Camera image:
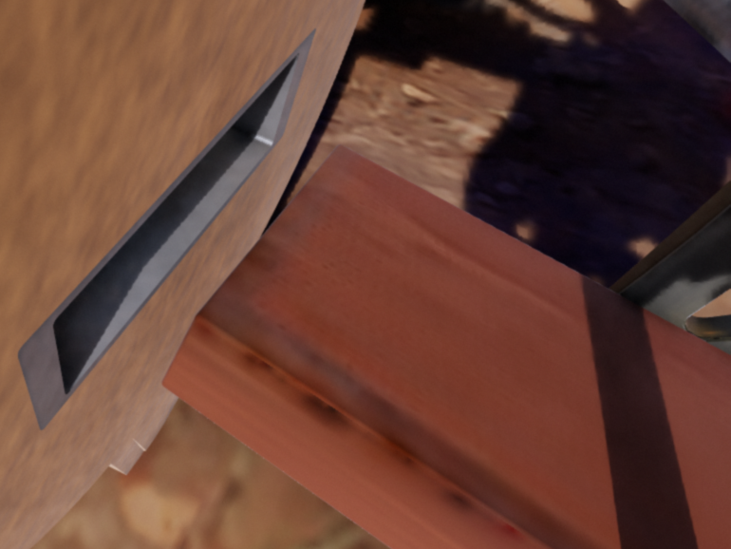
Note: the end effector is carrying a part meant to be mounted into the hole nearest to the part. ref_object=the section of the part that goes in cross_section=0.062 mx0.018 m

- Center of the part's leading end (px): (260, 248)
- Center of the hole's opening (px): (192, 209)
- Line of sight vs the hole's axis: 74°
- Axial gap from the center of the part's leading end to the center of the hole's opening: 0.0082 m
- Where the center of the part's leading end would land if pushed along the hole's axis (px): (220, 228)

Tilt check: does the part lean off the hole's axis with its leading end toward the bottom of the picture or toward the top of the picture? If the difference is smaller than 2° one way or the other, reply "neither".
Up

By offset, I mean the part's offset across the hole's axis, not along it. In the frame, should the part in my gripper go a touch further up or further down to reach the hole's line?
up

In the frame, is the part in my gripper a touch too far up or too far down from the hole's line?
down

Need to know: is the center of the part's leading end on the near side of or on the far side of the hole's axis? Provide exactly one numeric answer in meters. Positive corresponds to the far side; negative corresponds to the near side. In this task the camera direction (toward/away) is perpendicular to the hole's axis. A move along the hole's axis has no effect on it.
0.0216

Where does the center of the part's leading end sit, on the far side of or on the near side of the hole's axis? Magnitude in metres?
0.0216 m to the far side

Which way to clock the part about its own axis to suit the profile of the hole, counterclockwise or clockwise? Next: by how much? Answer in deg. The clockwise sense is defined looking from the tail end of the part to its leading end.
12° counterclockwise

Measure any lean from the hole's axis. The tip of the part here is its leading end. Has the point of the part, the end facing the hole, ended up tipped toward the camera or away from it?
Toward the camera

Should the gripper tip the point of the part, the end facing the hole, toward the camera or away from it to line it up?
Away from it
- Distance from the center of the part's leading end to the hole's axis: 0.0216 m
